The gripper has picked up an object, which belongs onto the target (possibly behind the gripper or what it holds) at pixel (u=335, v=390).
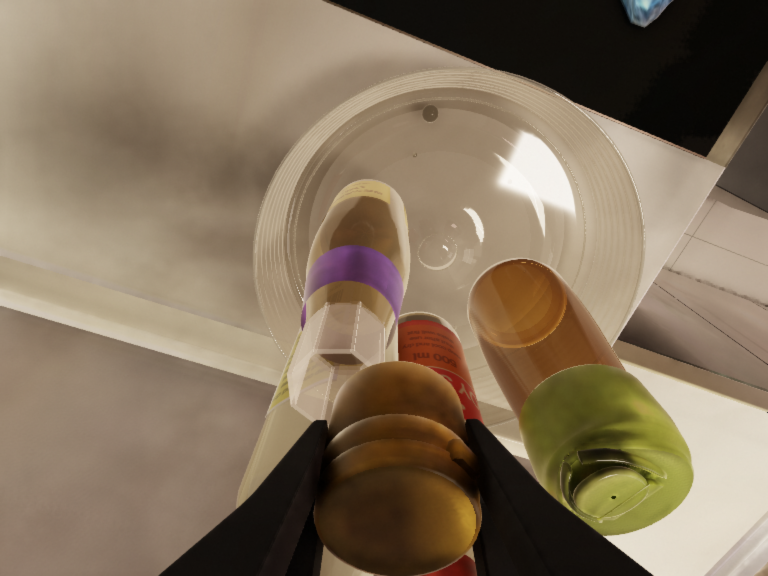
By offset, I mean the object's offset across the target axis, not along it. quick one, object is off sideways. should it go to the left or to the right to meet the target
to the left
